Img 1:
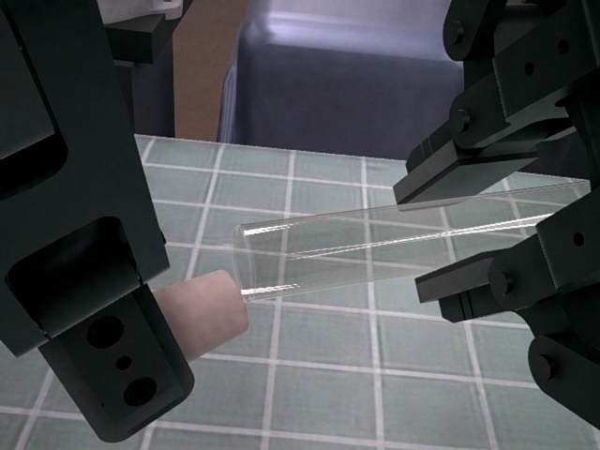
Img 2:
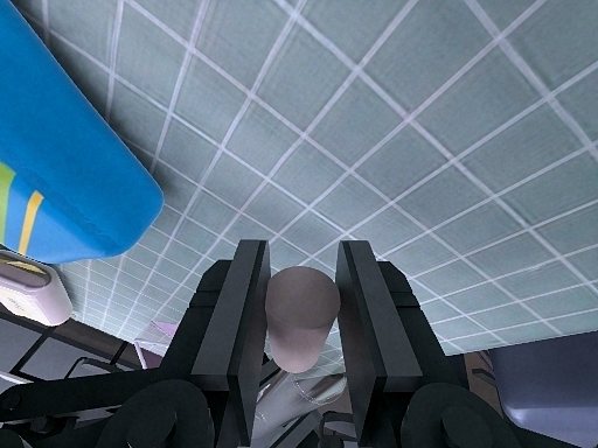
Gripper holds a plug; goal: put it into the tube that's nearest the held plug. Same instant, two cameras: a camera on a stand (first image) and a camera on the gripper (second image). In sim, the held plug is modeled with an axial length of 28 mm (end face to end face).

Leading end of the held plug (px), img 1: [235, 299]
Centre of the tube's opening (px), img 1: [240, 263]
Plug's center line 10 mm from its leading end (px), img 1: [195, 316]
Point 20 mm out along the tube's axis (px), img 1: [157, 276]
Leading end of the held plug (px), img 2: [295, 348]
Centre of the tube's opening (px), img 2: [319, 367]
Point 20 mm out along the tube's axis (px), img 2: [340, 349]
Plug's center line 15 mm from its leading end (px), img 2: [298, 321]
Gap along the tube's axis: 4 mm
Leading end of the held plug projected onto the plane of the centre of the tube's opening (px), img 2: [292, 351]
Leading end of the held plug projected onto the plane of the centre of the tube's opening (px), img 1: [250, 297]

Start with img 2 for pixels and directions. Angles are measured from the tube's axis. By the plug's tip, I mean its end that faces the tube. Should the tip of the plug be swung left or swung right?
It should be swung left.

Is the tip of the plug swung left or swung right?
It's swung right.

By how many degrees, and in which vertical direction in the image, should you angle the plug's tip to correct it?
11° up

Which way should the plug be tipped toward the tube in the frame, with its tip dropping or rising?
rising

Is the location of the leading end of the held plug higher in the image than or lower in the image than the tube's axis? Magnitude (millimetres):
Higher, 4 mm

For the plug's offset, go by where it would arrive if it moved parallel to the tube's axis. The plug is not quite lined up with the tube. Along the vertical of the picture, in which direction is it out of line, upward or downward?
Upward

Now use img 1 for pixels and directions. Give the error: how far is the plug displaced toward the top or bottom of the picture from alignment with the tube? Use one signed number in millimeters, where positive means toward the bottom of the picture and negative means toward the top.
+8 mm

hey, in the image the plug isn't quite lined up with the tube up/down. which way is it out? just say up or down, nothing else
down
